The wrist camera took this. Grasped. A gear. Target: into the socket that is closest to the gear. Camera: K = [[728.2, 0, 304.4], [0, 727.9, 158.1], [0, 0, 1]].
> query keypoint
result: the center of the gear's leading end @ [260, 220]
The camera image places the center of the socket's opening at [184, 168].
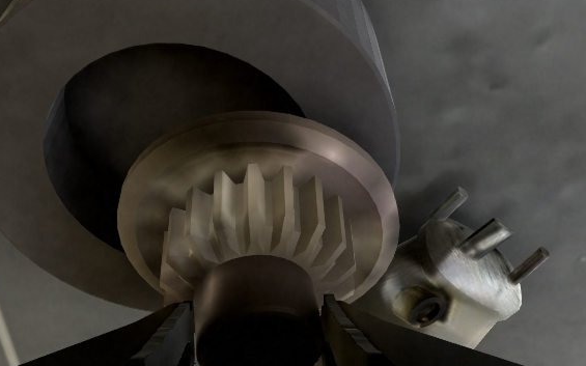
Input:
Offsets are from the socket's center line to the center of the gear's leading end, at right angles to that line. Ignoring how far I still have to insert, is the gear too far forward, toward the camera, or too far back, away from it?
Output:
It's too far back.
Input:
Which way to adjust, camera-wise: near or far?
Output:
Near.
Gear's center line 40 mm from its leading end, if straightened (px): [258, 327]
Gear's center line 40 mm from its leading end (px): [258, 334]
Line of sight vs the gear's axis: 44°
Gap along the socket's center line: 17 mm
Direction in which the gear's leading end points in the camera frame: [-0.04, -0.63, 0.77]
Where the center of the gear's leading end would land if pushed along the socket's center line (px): [261, 185]
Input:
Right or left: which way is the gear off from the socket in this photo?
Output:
It's off to the right.
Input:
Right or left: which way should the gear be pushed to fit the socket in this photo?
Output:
It should be pushed to the left.
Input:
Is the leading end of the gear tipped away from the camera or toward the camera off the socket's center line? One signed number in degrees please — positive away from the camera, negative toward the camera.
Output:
-4
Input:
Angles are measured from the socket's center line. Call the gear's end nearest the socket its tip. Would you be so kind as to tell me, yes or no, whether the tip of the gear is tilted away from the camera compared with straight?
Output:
No
